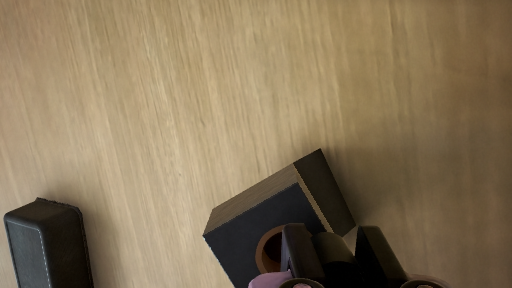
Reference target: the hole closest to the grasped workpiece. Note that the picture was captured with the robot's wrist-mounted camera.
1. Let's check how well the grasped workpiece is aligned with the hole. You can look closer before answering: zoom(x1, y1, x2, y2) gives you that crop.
zoom(250, 108, 430, 288)
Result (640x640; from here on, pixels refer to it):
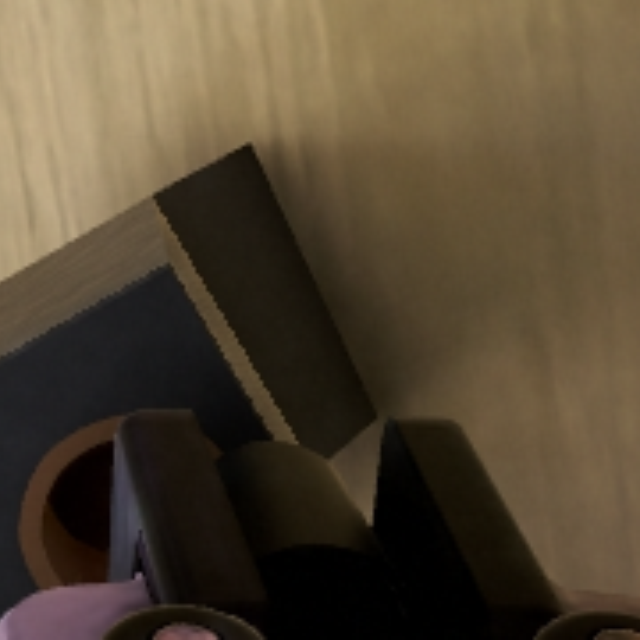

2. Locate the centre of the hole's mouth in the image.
(135, 527)

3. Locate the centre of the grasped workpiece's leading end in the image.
(266, 515)

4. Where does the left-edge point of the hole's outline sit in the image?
(42, 545)

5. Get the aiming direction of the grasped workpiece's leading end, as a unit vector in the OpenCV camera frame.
[-0.04, -0.28, 0.96]

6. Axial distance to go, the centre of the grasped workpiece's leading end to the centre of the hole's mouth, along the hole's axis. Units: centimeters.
0.8 cm

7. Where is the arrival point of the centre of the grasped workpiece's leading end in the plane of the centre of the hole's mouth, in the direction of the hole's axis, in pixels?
(258, 487)

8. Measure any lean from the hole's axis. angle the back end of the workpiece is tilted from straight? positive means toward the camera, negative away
-8.3°

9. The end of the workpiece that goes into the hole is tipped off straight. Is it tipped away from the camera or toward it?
toward

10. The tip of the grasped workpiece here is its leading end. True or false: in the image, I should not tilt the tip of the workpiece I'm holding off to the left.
True

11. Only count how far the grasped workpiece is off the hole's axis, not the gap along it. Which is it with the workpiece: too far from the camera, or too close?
Too close to the camera, 2 mm.

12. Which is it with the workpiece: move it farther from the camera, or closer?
Move it farther from the camera, 2 mm.
